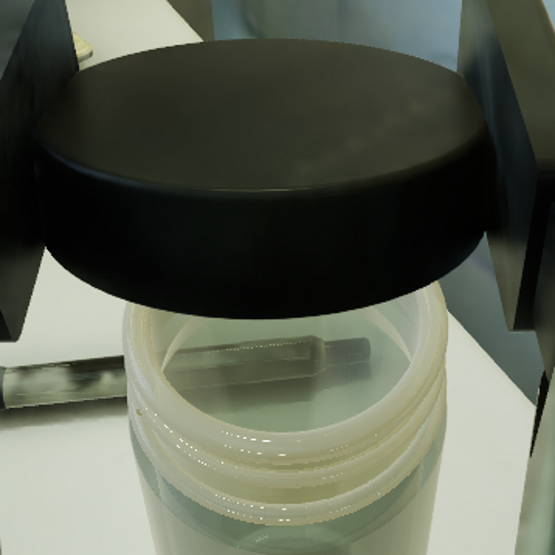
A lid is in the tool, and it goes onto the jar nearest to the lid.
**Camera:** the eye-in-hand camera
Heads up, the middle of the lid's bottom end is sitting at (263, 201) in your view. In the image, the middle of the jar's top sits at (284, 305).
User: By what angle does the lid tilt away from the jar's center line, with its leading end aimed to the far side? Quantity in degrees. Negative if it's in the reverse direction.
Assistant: -18.3
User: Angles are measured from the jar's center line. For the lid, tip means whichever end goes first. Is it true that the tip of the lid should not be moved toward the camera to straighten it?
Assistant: Yes
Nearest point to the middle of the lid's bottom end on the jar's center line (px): (279, 185)
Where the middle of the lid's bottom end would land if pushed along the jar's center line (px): (270, 321)
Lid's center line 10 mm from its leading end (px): (261, 121)
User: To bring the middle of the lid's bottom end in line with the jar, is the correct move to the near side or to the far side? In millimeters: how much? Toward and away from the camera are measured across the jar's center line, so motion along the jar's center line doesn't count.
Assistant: 2.6 mm to the far side
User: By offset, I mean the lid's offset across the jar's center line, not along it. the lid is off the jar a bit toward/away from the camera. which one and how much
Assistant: toward, 2.6 mm
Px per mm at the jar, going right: 7.4
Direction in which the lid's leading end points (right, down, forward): [0.01, 0.94, 0.33]
